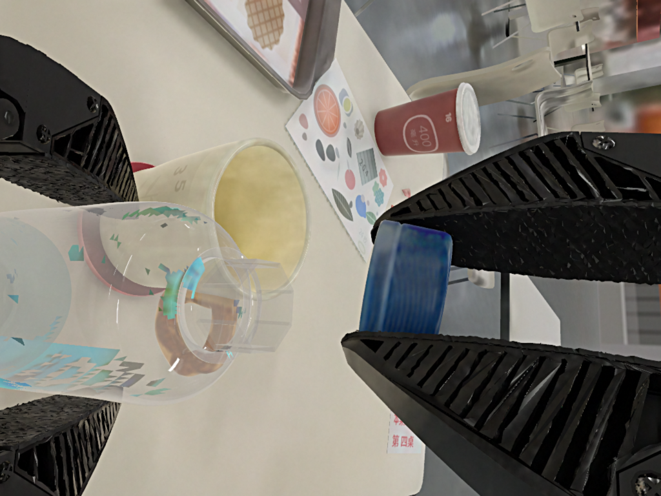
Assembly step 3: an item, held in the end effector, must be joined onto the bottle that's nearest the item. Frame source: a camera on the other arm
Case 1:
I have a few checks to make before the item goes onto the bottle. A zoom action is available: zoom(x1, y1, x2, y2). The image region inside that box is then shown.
zoom(160, 120, 470, 430)
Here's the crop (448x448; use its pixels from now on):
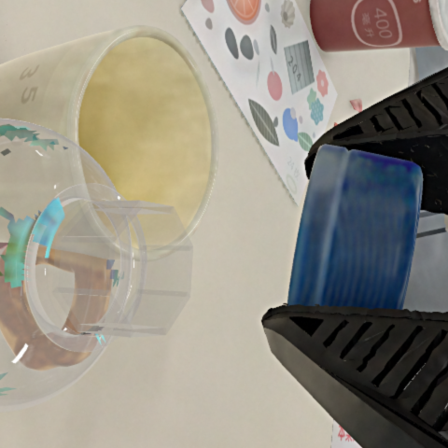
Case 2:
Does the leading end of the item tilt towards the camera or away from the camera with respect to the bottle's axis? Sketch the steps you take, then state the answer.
If it were straight, the item would be seen about 63° from end-on
It's seen about 86° from end-on
Its tail end leans 86 - 63 = 23° away from the camera, so its leading end points towards the camera
Answer: towards
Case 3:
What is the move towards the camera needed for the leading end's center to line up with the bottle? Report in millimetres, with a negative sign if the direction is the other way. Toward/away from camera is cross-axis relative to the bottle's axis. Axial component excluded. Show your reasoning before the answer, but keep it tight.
Leading end at [305, 237], bottle at [153, 268]
Gap along the axis ≈ 29.2 mm
Pushed straight on, it lands at [164, 236]
Its miss has a component of 10.6 px away from the camera
Scale that way ≈ 3.42 px/mm
Offset = 10.6 / 3.42 = 3.1 mm
Answer: 3.1
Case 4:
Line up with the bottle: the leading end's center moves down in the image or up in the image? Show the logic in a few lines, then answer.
Leading end at [305, 237], bottle at [153, 268]
Gap along the axis ≈ 29.2 mm
Pushed straight on, it lands at [164, 236]
Its miss has a component of 32.7 px up in the image
Scale that way ≈ 5.46 px/mm
Offset = 32.7 / 5.46 = 6.0 mm
Answer: down
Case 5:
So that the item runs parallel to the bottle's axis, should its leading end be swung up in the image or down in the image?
down
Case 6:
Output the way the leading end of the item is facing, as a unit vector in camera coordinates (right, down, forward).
[-0.97, -0.17, 0.17]
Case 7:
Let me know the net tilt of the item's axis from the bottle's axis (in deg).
25
